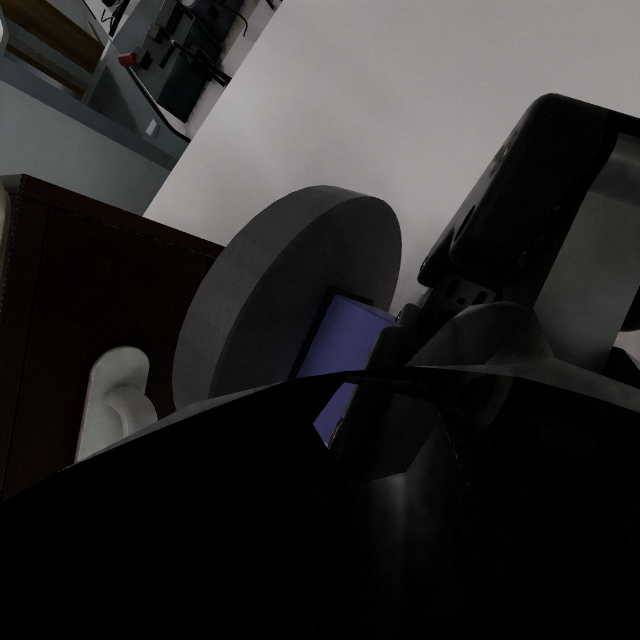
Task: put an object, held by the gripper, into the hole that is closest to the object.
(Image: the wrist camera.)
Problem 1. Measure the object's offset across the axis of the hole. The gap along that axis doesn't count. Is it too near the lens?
No

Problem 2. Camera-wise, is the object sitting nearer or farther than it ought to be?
farther

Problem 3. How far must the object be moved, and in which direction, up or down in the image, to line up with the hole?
1 mm up

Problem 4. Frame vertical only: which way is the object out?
Toward the bottom

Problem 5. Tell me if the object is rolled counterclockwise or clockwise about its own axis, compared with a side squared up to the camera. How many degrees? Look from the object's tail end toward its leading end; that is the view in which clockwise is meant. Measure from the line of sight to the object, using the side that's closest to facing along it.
Counterclockwise, 15 deg

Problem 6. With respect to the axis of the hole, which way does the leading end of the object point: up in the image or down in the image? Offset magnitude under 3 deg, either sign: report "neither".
neither

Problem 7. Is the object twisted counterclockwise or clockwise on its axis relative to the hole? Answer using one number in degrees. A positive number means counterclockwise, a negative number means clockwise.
0

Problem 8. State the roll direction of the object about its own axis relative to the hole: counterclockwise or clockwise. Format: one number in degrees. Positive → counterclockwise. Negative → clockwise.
0

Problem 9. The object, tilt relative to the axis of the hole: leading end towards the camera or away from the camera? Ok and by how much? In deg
Away, 1 deg
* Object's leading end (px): (336, 350)
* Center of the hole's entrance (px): (331, 345)
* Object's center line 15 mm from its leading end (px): (359, 365)
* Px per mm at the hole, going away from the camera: 0.7
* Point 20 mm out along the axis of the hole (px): (363, 364)
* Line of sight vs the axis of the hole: 68 deg
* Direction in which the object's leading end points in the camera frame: [-0.76, -0.44, 0.48]
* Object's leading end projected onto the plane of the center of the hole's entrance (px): (333, 349)
